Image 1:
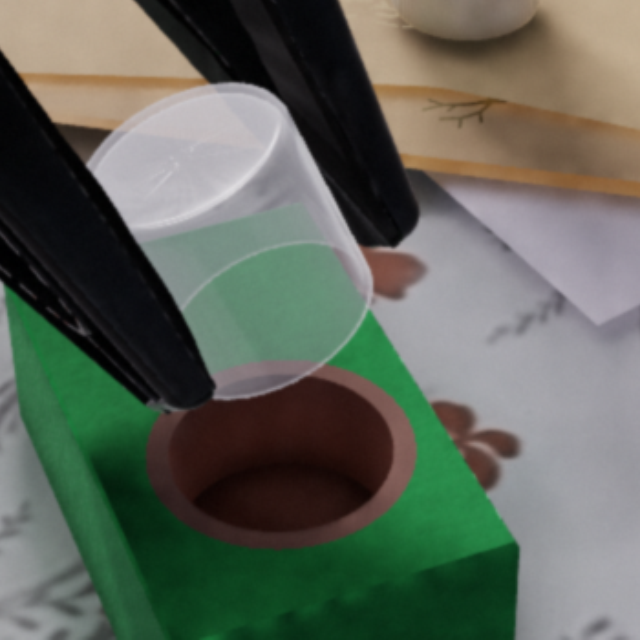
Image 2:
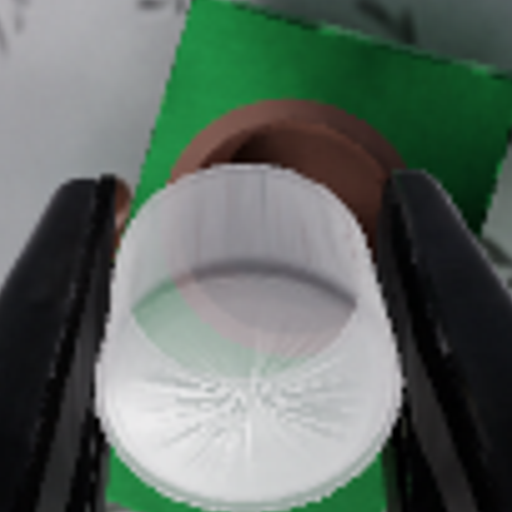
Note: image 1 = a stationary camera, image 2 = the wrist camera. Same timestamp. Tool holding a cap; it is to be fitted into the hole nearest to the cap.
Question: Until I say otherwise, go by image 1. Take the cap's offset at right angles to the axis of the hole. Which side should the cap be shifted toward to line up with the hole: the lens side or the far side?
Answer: the lens side
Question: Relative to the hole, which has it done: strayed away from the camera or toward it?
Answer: away
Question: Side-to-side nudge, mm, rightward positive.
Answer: 1.0 mm
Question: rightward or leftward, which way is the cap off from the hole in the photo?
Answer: leftward
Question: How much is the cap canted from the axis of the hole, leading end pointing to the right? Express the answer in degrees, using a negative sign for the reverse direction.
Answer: 20
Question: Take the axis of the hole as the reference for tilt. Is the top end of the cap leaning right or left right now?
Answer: Left
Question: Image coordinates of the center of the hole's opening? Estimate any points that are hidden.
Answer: (281, 450)
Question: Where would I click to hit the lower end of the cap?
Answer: (267, 317)
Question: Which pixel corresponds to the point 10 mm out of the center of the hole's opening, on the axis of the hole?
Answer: (279, 388)
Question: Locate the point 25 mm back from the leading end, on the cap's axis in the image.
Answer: (181, 155)
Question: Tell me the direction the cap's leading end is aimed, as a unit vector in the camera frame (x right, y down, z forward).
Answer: [0.34, 0.73, 0.59]
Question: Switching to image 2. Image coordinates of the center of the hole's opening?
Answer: (288, 229)
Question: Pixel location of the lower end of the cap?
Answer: (243, 279)
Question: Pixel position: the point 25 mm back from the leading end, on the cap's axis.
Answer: (249, 400)
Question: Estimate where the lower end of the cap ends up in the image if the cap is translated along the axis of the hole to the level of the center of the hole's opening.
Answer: (285, 247)
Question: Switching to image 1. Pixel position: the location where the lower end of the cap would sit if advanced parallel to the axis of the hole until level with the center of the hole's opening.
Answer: (272, 439)
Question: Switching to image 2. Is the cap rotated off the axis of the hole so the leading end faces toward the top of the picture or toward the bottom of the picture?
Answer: up
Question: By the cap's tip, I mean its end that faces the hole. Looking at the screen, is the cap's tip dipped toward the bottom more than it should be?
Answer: No
